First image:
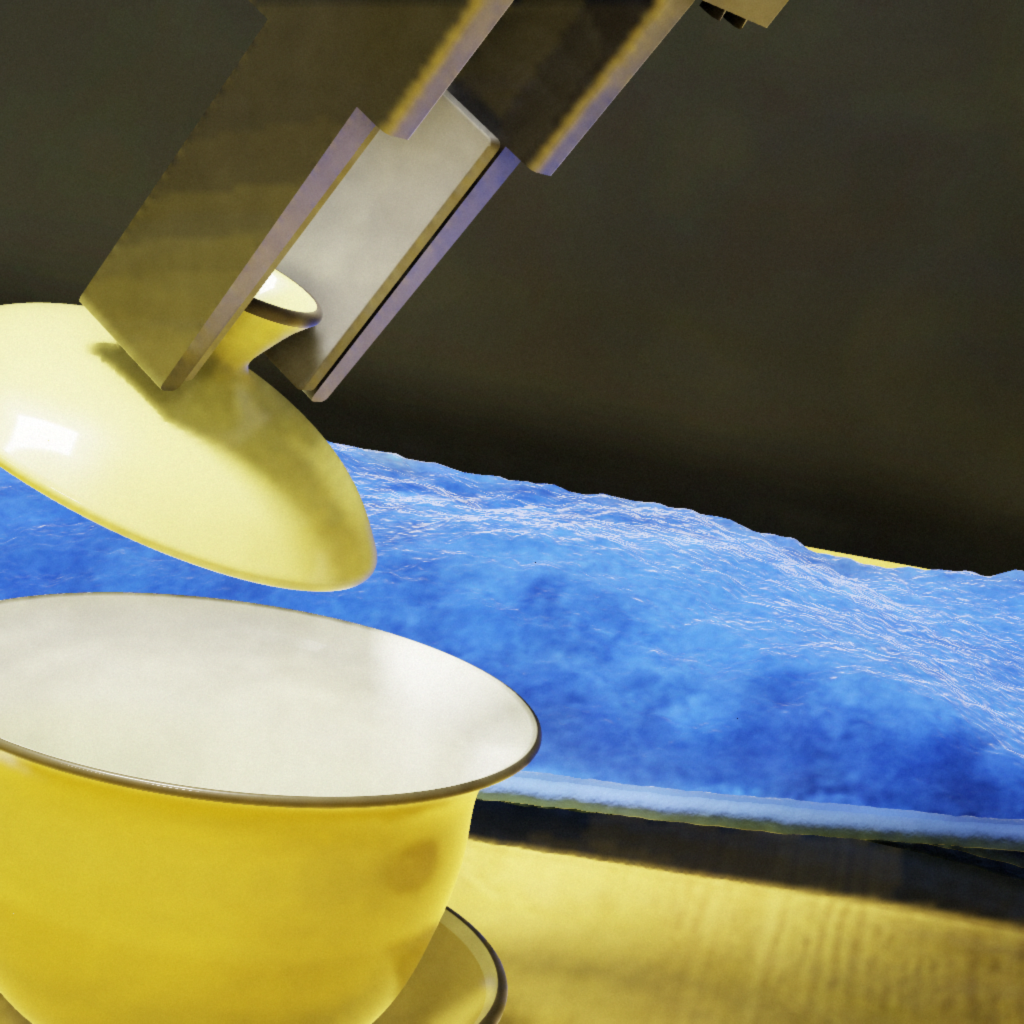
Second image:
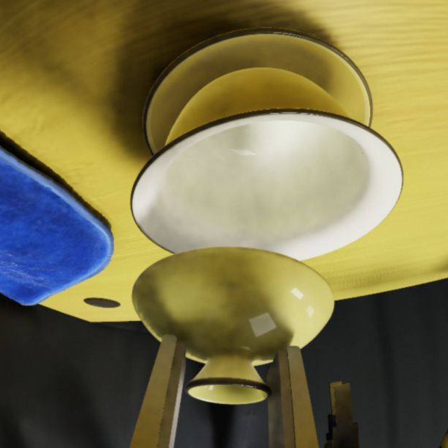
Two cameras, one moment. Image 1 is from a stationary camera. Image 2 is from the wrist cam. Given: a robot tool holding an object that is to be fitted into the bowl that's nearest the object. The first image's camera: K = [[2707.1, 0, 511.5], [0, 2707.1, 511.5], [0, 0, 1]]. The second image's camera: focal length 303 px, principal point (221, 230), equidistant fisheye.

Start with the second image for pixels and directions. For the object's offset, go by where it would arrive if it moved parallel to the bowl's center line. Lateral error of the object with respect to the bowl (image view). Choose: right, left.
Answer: Left

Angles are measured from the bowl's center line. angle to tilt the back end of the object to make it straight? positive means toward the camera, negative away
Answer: -18°

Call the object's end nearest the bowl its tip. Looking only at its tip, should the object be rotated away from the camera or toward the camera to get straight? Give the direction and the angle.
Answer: Toward the camera, 18°

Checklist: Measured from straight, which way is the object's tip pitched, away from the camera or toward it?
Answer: The tip is pitched 18° away from the camera.

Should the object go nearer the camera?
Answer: Yes

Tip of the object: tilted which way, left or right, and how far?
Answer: 4° to the right
